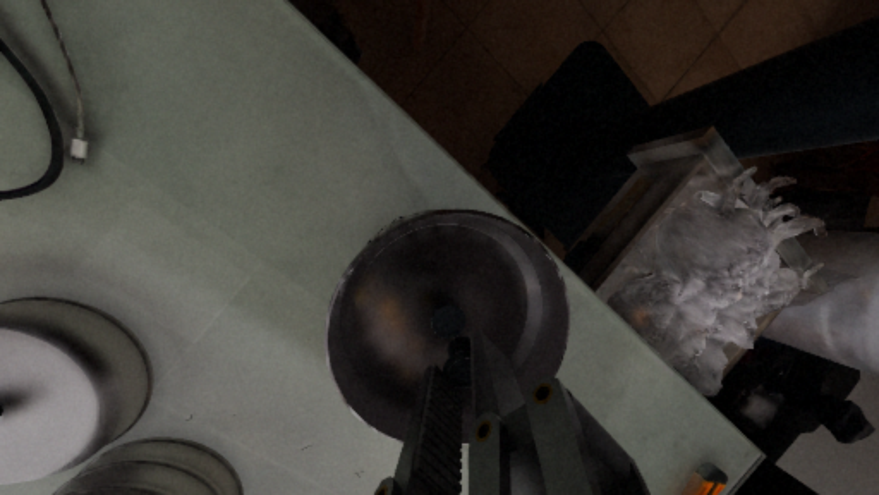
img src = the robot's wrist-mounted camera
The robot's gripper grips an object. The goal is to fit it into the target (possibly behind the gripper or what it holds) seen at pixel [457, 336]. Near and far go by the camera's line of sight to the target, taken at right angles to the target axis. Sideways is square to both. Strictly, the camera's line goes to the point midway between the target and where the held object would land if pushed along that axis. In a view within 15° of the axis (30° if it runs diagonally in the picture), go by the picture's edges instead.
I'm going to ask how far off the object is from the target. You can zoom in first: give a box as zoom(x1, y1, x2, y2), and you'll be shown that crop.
zoom(190, 45, 640, 495)
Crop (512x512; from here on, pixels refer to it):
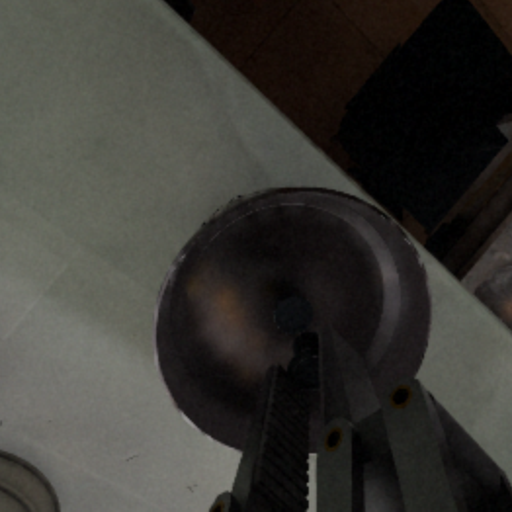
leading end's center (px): [308, 344]
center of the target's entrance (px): [303, 331]
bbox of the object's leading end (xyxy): [291, 331, 324, 356]
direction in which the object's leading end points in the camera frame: [-0.09, -0.41, 0.91]
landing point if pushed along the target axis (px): [302, 331]
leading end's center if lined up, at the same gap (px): [309, 343]

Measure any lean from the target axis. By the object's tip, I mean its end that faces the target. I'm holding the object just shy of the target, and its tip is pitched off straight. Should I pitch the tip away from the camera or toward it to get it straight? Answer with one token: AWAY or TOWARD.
AWAY

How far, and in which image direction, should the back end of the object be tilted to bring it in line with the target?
10° to the right

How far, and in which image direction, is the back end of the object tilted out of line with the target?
10° to the left
